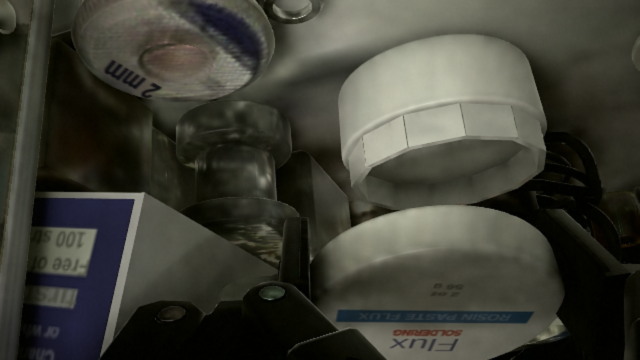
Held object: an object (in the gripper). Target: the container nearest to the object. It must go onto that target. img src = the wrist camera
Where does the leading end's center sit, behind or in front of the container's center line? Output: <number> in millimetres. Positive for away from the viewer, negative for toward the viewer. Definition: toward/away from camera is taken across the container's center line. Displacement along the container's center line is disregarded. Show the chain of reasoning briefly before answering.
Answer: Leading end at x=426, y=277, container at x=447, y=178
Gap along the axis ≈ 31.1 mm
Pushed straight on, it lands at x=409, y=168
Its miss has a component of 15.9 px toward the viewer
Scale that way ≈ 1.25 px/mm
Offset = 15.9 / 1.25 = 12.7 mm
Final answer: -12.7

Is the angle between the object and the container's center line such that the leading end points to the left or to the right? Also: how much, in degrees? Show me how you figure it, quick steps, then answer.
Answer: Leading end at x=426, y=277
10 mm back along its center line: x=432, y=311
If it were straight, that would be at x=432, y=315
The difference has a component of 1.1 px to the right
At about 3.99 px/mm, that's 1.1 / 3.99 = 0.3 mm
Its back end leans asin(0.3 / 10) = 2° that way, so its leading end points to the left
Final answer: Left, 2°

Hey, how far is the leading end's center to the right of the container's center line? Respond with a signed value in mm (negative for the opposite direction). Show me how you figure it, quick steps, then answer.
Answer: Leading end at x=426, y=277, container at x=447, y=178
Gap along the axis ≈ 31.1 mm
Pushed straight on, it lands at x=409, y=168
Its miss has a component of 35.8 px to the left
Scale that way ≈ 3.5 px/mm
Offset = 35.8 / 3.5 = 10.2 mm
Final answer: -10.2

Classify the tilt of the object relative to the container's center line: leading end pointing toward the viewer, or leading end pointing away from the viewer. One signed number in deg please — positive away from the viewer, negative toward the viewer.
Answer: 19
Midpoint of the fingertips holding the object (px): x=418, y=237
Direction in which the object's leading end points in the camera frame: [-0.03, -0.76, 0.65]
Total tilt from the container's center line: 19°
